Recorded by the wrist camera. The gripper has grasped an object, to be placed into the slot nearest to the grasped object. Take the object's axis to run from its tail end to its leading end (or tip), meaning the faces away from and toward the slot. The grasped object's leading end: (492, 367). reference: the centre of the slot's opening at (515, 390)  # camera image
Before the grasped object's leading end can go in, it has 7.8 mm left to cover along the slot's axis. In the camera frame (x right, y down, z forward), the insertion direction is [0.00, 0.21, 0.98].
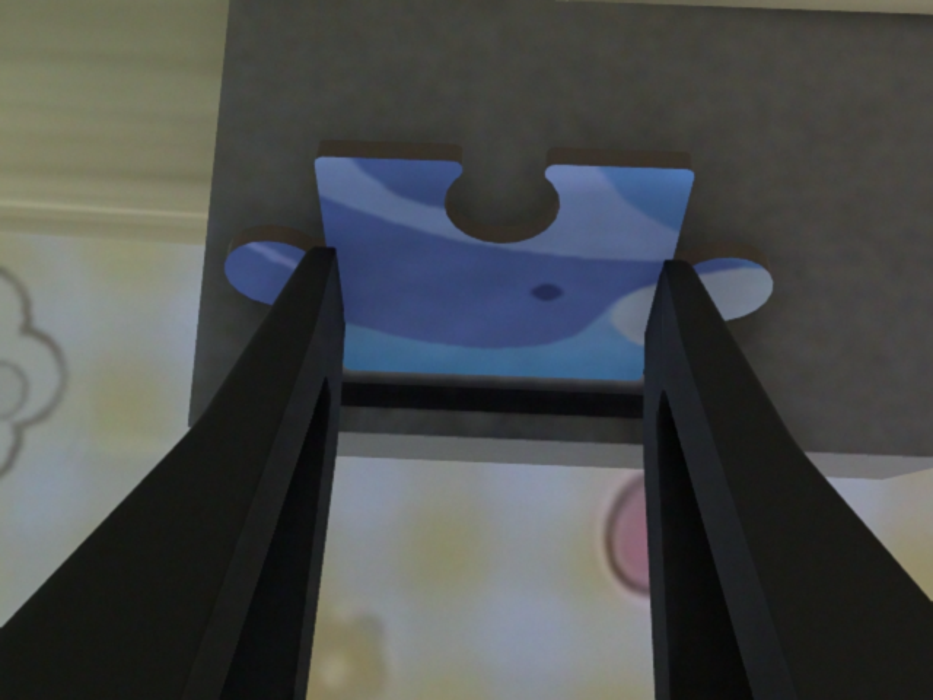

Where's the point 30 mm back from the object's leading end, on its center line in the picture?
(501, 216)

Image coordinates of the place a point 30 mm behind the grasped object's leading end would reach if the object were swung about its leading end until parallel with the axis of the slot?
(498, 314)

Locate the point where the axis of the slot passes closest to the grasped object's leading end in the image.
(518, 381)

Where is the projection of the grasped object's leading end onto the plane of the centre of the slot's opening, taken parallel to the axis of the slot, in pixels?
(491, 377)

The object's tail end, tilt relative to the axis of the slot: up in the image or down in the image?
up

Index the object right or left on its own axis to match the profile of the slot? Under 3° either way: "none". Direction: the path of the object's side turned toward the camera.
none

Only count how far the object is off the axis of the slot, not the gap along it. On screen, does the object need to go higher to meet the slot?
No

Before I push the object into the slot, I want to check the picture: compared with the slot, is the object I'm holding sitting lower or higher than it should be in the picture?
higher

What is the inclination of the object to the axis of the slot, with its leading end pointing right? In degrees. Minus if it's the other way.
-0.9
